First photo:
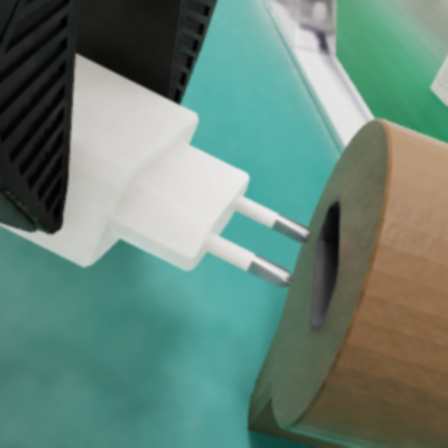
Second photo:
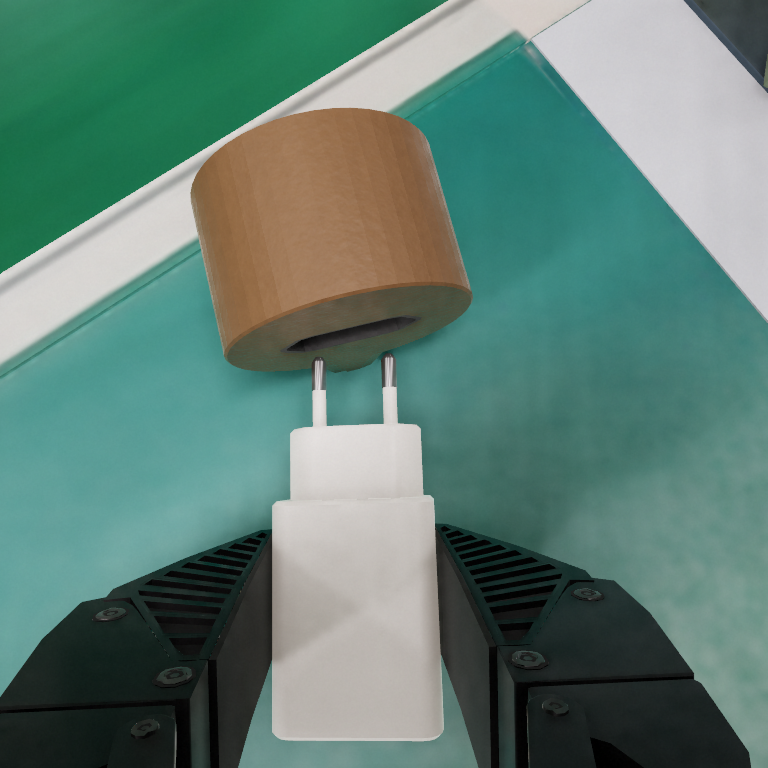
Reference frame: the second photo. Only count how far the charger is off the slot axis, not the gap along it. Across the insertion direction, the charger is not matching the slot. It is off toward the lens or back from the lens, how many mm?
Back from the lens, 2.9 mm.
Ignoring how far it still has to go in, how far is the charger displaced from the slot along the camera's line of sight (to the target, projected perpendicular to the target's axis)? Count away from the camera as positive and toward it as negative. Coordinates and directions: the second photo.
+2.9 mm
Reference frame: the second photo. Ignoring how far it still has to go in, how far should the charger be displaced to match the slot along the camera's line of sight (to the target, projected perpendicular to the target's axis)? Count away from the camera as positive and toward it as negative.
-2.9 mm
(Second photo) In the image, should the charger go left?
No
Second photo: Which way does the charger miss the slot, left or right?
left
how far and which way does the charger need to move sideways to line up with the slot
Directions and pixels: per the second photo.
0.9 mm right
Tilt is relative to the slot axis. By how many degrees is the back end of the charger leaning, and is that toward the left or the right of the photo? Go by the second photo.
12°, toward the left.
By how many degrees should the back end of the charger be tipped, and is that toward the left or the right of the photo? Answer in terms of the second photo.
12°, toward the right.
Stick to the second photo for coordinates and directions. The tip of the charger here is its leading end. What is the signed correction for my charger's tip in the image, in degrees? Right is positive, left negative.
-12°
